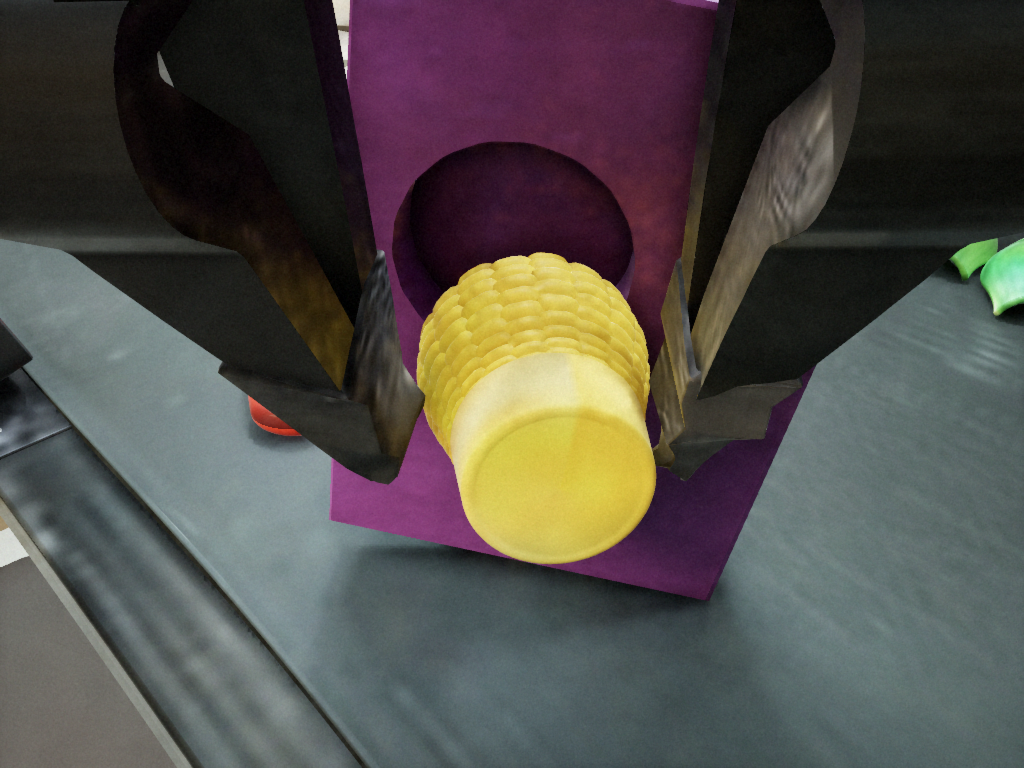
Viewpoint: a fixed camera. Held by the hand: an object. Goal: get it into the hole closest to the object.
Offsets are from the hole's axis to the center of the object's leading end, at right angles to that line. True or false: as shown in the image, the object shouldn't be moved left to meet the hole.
False
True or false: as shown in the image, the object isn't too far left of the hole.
True
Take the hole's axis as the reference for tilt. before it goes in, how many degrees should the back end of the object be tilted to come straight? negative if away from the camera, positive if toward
-9°
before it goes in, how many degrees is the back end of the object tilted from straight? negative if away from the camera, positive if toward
+9°
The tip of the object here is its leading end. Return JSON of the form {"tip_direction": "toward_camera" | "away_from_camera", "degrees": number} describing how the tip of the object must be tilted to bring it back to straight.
{"tip_direction": "toward_camera", "degrees": 9}
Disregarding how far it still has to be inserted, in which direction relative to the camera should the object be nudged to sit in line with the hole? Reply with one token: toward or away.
toward
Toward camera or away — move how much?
14 mm toward the camera.
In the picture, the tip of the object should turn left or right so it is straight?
right
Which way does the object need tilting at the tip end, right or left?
Right
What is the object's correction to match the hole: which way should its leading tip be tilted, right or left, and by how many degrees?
Right, 11 degrees
